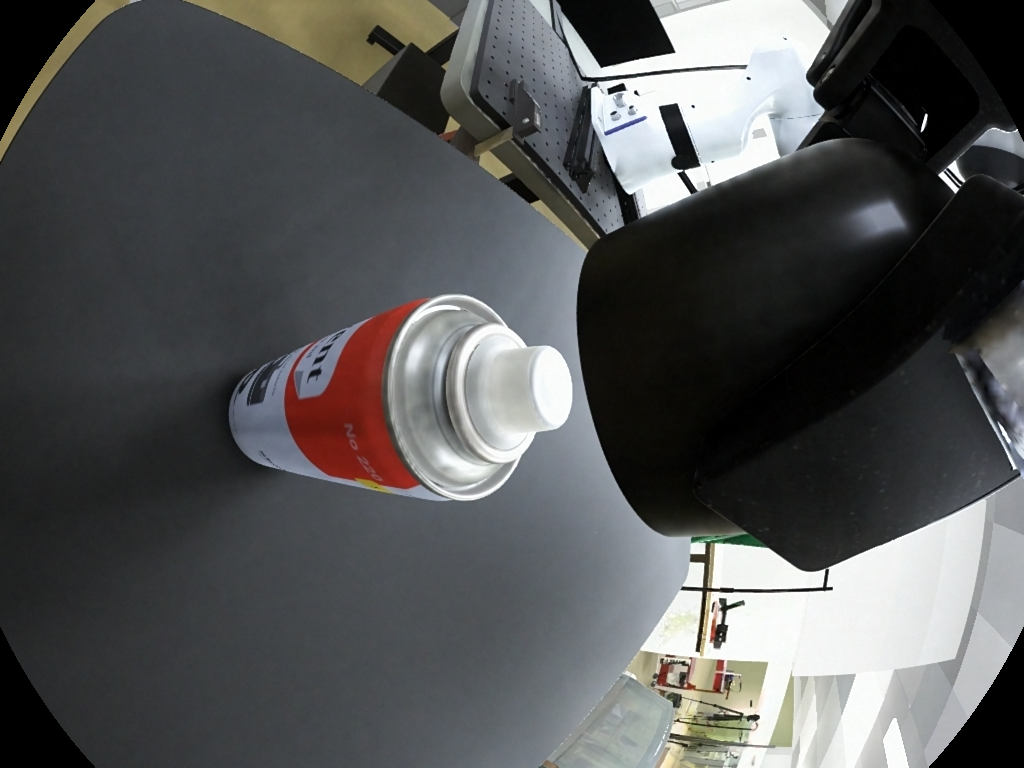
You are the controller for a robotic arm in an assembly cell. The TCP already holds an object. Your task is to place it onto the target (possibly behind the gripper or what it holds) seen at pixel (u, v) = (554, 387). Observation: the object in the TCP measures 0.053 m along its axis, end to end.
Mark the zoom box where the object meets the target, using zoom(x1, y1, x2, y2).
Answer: zoom(400, 210, 840, 650)
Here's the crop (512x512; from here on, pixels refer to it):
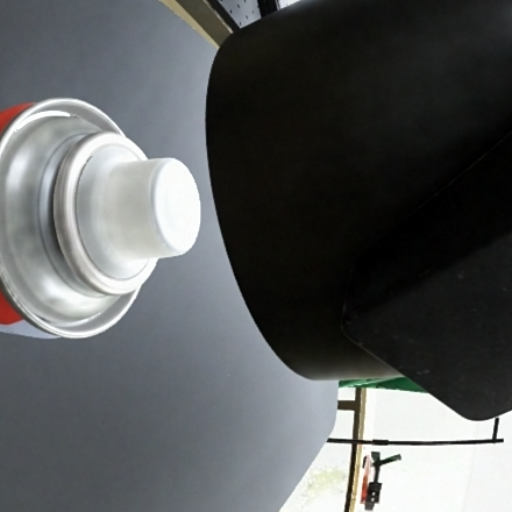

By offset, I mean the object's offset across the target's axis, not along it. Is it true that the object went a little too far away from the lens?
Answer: No

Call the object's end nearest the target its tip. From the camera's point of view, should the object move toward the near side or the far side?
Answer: Toward the far side.

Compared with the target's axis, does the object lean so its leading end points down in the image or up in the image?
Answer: Down

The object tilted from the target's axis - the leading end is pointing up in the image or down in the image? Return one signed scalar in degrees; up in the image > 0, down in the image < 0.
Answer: -7.2

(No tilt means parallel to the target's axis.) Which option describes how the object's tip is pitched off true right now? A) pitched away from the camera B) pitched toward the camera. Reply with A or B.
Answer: A

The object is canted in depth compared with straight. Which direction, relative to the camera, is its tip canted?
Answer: Away from the camera
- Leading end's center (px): [314, 196]
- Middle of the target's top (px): [179, 206]
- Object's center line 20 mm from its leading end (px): [445, 162]
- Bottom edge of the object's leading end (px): [343, 368]
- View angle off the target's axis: 60.6°
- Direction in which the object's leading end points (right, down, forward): [-0.68, 0.21, 0.70]
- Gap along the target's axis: 25.3 mm
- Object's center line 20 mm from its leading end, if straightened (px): [449, 181]
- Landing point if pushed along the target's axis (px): [166, 212]
